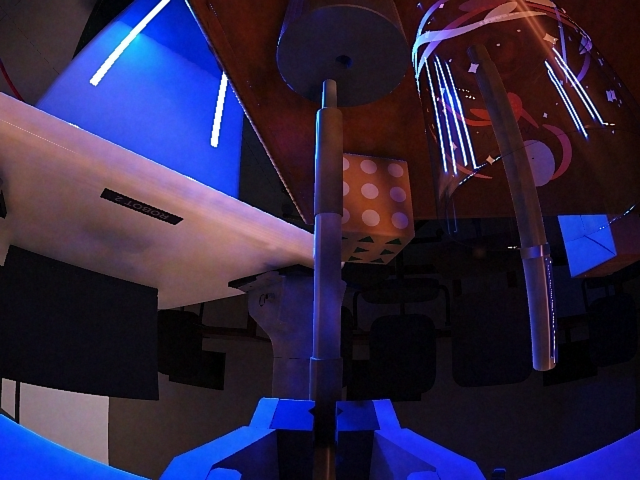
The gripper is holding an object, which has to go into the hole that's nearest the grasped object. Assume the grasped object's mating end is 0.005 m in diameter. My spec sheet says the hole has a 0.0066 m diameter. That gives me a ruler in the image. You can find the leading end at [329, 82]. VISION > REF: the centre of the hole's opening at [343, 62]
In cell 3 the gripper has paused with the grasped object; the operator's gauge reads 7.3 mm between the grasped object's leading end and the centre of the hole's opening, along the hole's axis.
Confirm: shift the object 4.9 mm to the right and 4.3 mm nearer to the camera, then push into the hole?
Not yet. Tilt the object's tail end 9.3° nearer to the camera, pivoting on its leading end. Then make that move, and guide it straight in.
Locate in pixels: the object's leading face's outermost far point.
[329, 86]
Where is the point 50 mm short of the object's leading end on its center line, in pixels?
[328, 212]
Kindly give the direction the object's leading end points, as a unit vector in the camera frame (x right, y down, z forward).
[0.02, -0.98, 0.22]
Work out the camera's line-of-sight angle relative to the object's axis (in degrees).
49.4°
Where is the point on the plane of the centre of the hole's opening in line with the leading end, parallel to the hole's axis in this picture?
[330, 70]
